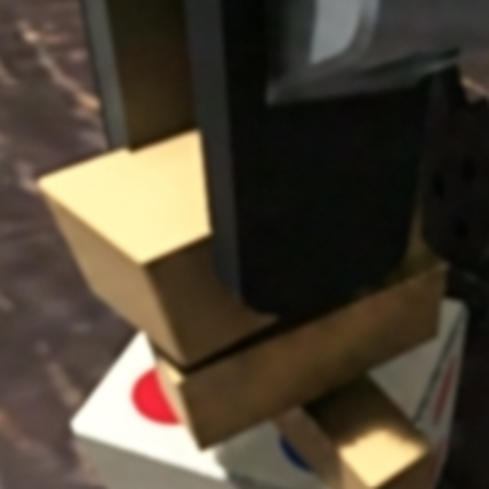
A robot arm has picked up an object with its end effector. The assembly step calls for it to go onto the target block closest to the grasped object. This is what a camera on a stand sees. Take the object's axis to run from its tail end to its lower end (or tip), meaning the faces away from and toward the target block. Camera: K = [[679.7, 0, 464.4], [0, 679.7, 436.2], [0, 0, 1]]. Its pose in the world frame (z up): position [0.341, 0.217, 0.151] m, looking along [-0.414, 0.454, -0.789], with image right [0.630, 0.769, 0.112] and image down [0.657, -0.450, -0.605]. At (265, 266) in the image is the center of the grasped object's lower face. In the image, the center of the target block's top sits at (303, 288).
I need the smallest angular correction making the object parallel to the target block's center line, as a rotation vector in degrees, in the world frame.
[-3, 1, 0]
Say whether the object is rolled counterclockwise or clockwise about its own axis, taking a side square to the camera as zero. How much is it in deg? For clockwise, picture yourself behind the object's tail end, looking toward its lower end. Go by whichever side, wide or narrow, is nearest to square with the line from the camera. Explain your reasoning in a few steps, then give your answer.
Across its lower end, its midline runs from (128, 332) to (379, 210)
Square to the camera, that would run from (111, 290) to (406, 243)
So it's rolled about 25° counterclockwise
=> 25° counterclockwise
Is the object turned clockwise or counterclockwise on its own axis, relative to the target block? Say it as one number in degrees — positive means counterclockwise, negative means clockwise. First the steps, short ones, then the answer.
Across its lower end, its midline runs from (128, 332) to (379, 210)
Matched to the target block, that would run from (123, 326) to (384, 215)
So it's rolled about 4° counterclockwise
=> 4
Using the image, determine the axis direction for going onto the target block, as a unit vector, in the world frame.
[0.00, 0.00, -1.00]
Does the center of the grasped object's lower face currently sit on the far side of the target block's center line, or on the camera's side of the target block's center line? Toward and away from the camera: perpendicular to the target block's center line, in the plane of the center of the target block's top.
camera's side
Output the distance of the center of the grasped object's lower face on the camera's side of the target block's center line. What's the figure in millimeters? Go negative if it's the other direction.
2.0
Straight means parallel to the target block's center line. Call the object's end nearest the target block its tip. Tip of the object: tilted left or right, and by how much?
Right by 3°
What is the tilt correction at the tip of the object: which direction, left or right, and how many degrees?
Left, 3°
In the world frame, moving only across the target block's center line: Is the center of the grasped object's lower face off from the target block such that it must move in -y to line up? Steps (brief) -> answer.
Move right ≈ 4.4 mm, along [0.44, 0.90, 0.00]
Move away from the camera ≈ 2.0 mm, along [-0.90, 0.44, 0.00]
y: 4.4 × 0.9 + 2.0 × 0.44 = 4.8 mm
=> no
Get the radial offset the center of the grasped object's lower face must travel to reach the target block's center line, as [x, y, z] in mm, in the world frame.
[0.1, 4.8, 0.0]
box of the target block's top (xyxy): [129, 217, 452, 382]
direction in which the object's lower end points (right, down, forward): [-0.05, 0.59, 0.80]
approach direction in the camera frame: [-0.11, 0.60, 0.79]
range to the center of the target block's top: 9.7 cm
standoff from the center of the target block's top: 5.8 mm
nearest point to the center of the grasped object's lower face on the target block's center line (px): (299, 254)
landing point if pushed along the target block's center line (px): (271, 301)
